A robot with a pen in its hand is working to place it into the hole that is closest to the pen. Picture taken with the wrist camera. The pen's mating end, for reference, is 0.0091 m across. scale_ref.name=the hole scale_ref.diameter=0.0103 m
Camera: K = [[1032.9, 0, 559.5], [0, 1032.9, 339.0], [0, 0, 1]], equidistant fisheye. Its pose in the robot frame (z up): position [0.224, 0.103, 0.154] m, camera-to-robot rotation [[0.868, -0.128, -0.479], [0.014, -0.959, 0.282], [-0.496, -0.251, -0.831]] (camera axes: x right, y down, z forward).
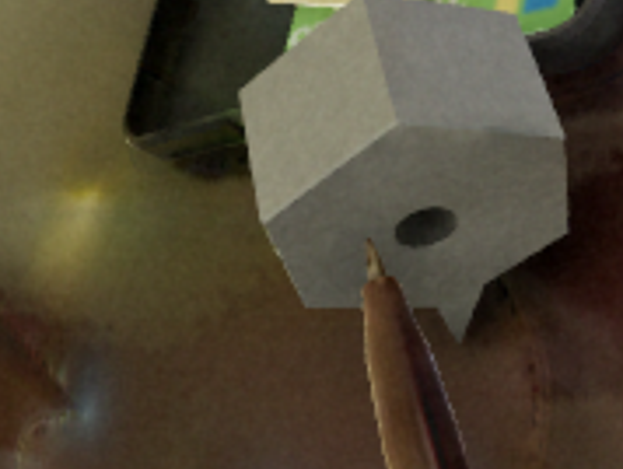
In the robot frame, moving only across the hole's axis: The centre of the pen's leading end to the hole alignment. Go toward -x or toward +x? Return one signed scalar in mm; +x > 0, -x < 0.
5

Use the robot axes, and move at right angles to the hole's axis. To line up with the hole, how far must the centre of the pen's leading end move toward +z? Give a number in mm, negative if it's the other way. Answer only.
-8

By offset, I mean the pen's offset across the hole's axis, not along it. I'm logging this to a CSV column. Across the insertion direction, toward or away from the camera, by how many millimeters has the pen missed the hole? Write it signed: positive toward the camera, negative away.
4

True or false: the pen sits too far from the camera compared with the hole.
False

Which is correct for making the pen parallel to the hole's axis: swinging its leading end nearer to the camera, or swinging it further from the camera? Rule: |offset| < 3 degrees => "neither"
neither

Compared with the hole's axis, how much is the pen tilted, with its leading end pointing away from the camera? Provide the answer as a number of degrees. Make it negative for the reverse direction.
-1

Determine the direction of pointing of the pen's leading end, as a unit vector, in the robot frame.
[-0.35, 0.94, 0.02]

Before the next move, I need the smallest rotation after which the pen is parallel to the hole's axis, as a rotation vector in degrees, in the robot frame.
[-1, 0, 0]

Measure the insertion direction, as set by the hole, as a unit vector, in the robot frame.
[-0.36, 0.93, 0.00]
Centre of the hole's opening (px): [426, 227]
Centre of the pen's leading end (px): [368, 239]
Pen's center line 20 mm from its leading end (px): [398, 355]
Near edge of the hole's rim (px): [422, 209]
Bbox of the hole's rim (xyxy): [393, 207, 458, 246]
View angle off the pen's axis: 57 degrees
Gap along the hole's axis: 2 mm
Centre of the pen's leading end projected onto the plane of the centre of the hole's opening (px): [365, 227]
